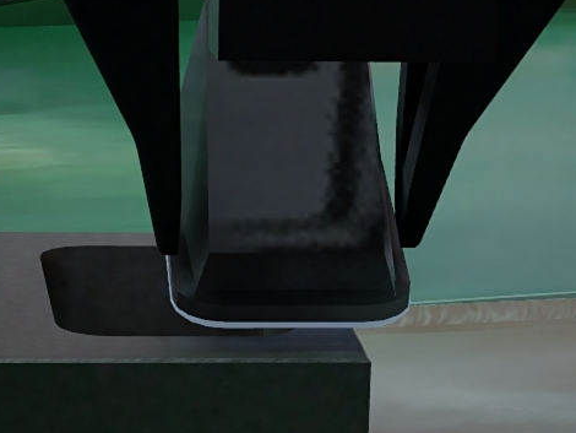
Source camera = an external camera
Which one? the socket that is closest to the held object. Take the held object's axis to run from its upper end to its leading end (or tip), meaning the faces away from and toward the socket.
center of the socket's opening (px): (164, 288)
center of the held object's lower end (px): (280, 244)
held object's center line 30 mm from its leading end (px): (286, 101)
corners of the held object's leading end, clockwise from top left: (155, 164), (377, 164), (415, 331), (173, 332)
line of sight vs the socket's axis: 76 deg
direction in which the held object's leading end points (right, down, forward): [-0.05, 0.90, 0.43]
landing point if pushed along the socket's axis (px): (278, 293)
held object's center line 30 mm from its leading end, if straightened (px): (285, 89)
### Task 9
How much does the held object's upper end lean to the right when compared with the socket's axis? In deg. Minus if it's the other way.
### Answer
0
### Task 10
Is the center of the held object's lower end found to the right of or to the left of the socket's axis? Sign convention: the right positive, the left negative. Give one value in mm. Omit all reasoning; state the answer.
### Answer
21.7
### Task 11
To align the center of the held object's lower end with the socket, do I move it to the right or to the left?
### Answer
left
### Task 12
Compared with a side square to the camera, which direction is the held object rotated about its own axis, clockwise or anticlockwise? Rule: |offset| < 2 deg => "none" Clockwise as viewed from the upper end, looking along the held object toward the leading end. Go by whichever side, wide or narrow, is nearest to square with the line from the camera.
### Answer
anticlockwise
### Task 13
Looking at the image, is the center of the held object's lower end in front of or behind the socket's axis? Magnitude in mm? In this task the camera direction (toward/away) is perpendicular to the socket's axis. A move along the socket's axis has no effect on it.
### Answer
in front, 0.8 mm
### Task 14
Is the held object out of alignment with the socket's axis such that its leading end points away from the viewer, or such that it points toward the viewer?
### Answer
away
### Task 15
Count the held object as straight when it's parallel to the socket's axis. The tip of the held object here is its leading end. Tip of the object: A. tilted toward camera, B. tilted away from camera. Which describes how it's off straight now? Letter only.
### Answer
B
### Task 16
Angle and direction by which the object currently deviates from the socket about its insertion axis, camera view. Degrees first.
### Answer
2° clockwise
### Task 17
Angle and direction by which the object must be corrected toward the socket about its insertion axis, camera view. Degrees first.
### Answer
2° counterclockwise
